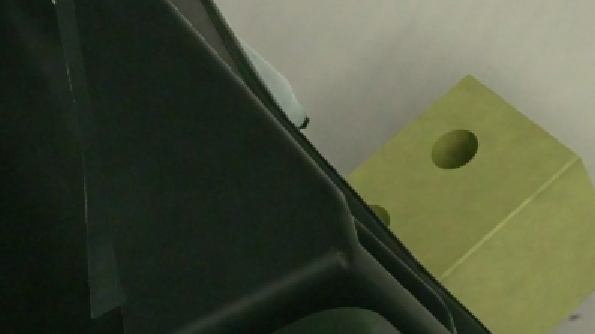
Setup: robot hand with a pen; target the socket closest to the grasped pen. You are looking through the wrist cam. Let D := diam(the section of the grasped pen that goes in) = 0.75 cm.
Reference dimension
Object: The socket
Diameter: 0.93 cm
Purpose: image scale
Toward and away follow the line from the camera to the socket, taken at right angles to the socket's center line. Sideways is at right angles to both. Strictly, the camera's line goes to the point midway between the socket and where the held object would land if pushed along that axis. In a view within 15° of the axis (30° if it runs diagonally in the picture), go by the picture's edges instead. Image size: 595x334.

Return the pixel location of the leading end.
[304, 125]
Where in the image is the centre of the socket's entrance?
[366, 225]
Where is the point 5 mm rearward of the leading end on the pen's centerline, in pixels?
[290, 114]
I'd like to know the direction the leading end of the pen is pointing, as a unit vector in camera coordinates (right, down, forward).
[0.30, 0.35, 0.89]
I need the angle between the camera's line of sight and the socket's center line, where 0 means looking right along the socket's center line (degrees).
42
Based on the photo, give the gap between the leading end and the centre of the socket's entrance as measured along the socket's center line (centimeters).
2.92
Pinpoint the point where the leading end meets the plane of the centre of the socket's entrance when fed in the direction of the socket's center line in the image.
[369, 223]
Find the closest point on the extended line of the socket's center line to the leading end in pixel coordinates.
[300, 127]
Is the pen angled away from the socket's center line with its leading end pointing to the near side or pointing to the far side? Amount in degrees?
14° to the far side
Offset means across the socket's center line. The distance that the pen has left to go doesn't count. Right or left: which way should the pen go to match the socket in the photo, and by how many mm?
Left, 0.7 mm
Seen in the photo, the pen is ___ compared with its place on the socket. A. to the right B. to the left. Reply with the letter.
A
